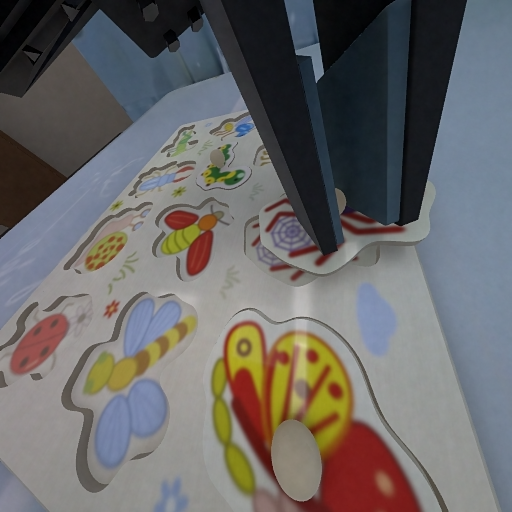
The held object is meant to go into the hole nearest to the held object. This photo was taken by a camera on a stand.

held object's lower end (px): (328, 211)
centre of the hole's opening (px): (306, 228)
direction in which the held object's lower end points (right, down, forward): [0.38, 0.42, 0.82]
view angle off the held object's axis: 40°
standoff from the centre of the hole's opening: 8.4 mm
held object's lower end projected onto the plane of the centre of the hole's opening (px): (325, 223)
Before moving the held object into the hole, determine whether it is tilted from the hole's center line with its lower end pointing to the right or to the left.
right
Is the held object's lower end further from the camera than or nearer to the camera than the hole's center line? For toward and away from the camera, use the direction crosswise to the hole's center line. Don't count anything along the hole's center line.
further
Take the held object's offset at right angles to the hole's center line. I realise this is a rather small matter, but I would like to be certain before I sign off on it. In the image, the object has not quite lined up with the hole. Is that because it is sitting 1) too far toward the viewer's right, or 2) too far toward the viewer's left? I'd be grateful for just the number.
1
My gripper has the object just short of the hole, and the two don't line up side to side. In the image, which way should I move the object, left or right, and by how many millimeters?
Left, 9.0 mm
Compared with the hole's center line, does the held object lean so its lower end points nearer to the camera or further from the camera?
further
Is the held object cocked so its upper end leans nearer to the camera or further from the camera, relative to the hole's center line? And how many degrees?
nearer, 5°
